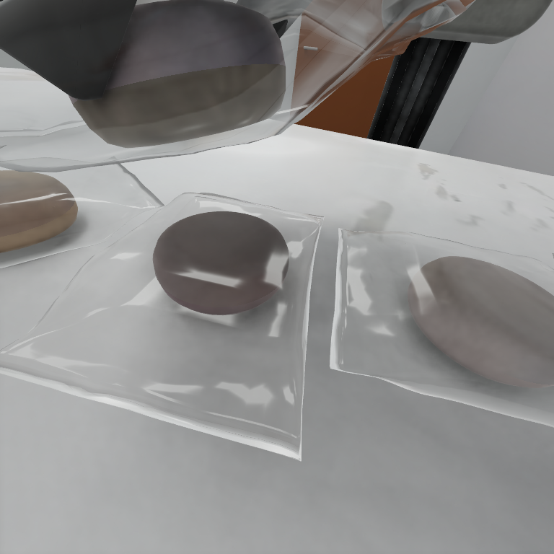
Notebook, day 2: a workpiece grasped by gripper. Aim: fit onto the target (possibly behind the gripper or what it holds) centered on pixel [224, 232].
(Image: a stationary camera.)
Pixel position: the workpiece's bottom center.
x=201, y=140
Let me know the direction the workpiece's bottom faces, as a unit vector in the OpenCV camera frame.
[0.15, 0.76, 0.63]
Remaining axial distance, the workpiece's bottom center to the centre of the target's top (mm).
22.0 mm
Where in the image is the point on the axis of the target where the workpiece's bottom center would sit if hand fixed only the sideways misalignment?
x=217, y=147
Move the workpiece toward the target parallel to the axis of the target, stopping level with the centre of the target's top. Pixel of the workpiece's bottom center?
x=211, y=222
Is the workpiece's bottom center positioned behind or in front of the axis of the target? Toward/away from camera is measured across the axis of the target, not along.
behind
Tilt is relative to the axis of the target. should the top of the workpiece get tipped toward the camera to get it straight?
yes
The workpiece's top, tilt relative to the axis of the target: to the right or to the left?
left
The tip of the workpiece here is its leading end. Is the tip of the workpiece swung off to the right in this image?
Yes.
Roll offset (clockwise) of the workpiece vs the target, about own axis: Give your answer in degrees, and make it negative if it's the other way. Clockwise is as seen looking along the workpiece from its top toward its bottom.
2
